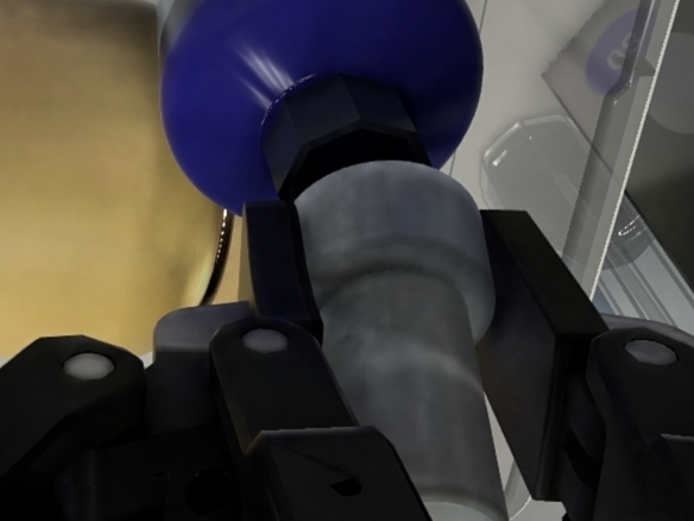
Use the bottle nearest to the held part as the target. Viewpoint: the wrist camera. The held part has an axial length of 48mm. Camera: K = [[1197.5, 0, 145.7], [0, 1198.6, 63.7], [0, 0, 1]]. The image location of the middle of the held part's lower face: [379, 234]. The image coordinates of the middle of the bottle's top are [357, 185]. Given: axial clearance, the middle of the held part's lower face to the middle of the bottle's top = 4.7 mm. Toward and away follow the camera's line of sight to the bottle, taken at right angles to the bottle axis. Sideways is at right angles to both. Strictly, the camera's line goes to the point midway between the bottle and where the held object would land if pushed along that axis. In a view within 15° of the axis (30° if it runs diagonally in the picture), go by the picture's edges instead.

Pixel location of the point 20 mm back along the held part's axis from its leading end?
[401, 345]
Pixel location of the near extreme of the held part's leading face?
[349, 164]
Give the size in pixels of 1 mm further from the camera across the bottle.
5.4
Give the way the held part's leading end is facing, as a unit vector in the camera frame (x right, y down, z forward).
[0.02, -0.59, 0.81]
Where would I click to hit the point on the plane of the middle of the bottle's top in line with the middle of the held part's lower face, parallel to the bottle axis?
[370, 213]
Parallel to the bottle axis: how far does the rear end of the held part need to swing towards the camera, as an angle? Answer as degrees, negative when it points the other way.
0.9
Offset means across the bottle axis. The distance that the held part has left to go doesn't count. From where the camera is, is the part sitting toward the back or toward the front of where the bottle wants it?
back
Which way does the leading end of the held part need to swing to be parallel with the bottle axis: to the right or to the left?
left
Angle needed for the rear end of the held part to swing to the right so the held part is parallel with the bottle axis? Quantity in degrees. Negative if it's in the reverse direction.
8.4
